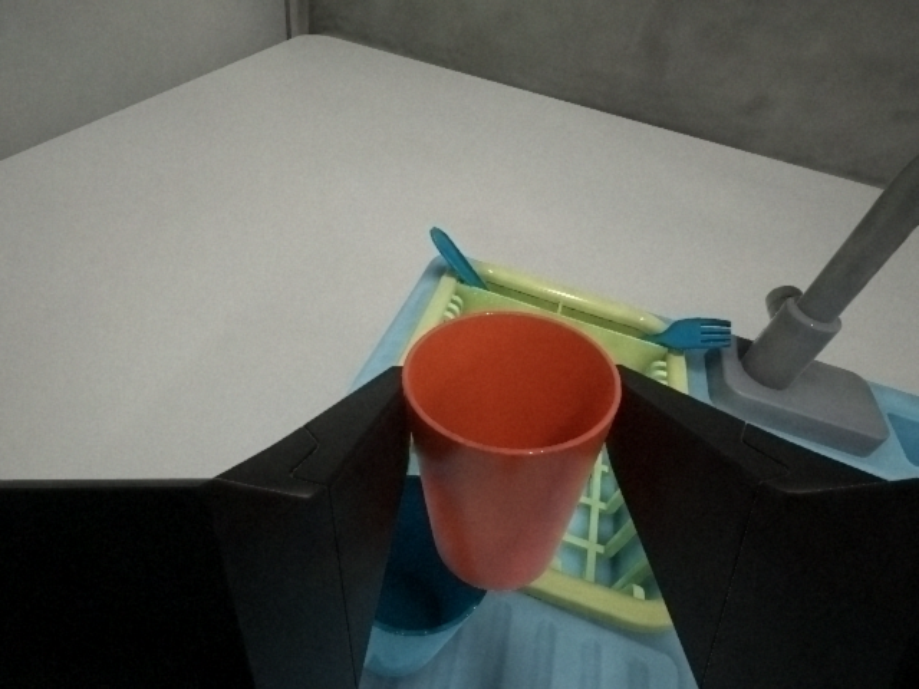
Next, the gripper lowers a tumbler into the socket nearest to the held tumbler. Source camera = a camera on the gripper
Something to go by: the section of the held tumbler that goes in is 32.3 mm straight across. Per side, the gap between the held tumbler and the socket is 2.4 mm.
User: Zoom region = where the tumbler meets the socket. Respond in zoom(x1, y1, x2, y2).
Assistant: zoom(270, 199, 760, 689)
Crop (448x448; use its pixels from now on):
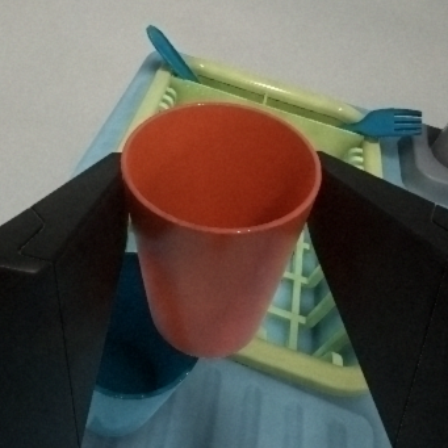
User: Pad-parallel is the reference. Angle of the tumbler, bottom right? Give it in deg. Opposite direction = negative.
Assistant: -1
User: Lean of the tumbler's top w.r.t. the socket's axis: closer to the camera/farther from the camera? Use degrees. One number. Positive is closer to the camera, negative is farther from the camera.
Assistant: -3
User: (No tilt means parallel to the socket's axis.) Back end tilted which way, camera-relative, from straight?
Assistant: Away from the camera.
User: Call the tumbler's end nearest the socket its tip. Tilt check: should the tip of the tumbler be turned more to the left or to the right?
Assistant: left
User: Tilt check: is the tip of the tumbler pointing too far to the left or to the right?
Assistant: right
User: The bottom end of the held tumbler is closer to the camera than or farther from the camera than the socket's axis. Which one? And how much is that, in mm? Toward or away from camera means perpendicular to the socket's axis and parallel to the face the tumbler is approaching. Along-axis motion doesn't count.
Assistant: farther, 9 mm
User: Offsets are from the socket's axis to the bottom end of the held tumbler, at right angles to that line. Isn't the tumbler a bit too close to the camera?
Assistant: No
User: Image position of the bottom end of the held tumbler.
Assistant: (206, 304)
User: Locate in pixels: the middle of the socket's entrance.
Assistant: (132, 317)
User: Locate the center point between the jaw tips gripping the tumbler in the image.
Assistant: (211, 173)
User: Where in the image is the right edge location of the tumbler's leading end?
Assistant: (262, 320)
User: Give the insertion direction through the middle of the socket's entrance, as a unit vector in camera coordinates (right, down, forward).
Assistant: [-0.17, 0.71, 0.68]
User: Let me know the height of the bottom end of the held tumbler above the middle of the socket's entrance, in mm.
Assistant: 5 mm
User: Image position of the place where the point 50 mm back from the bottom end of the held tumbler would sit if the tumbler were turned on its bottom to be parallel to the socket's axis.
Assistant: (260, 188)
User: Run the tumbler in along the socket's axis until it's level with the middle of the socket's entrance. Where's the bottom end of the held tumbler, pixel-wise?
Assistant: (202, 313)
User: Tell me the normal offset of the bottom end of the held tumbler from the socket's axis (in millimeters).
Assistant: 20 mm
